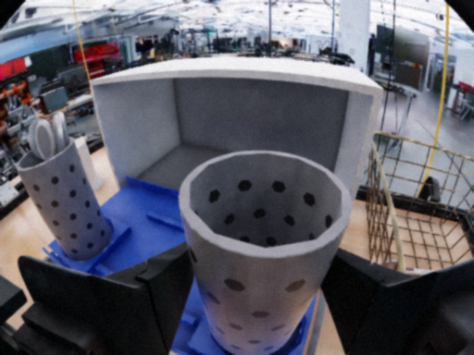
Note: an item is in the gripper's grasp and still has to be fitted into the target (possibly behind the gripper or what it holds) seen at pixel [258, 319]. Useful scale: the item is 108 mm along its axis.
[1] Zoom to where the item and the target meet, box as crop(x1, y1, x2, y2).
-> crop(90, 105, 340, 355)
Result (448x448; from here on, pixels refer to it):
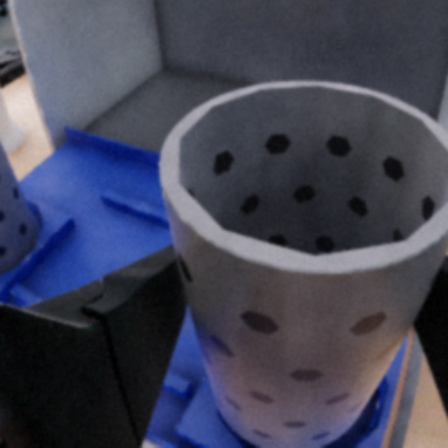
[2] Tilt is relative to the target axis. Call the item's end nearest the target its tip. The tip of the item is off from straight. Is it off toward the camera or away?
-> toward
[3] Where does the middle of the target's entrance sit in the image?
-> [301, 384]
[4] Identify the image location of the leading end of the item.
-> [290, 381]
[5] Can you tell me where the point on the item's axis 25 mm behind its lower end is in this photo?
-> [294, 354]
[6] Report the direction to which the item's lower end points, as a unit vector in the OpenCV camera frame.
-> [0.00, 0.85, 0.53]
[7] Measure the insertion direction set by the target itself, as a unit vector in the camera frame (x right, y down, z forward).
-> [0.02, 0.83, 0.55]
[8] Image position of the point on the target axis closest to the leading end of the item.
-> [302, 382]
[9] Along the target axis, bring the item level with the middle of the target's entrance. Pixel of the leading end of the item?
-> [290, 384]
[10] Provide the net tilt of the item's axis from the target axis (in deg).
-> 1.9
